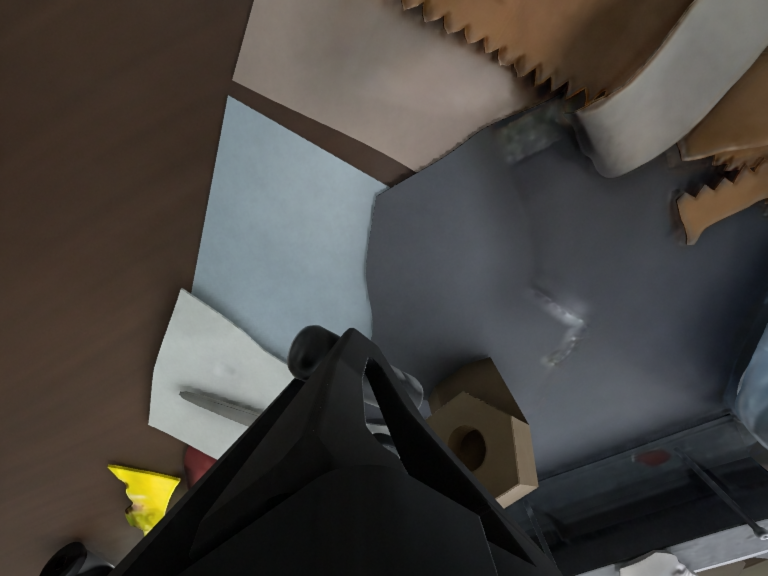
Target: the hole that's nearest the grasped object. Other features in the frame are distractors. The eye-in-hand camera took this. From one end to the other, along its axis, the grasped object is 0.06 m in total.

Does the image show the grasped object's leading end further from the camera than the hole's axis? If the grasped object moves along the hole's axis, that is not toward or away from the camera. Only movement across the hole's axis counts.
Yes

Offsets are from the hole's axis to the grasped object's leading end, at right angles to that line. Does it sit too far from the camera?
Yes.

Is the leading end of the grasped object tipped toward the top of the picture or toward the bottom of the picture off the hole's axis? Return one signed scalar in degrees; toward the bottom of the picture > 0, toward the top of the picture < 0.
+1

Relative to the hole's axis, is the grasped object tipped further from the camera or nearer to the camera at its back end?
Further

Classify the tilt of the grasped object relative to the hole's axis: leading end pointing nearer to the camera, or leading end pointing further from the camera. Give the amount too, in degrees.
Nearer, 3°
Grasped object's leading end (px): (411, 398)
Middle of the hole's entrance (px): (465, 447)
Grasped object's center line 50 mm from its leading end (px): (322, 359)
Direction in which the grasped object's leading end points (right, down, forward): [0.64, 0.47, 0.61]
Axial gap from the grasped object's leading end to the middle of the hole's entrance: 31.0 mm
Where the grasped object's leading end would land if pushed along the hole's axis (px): (446, 412)
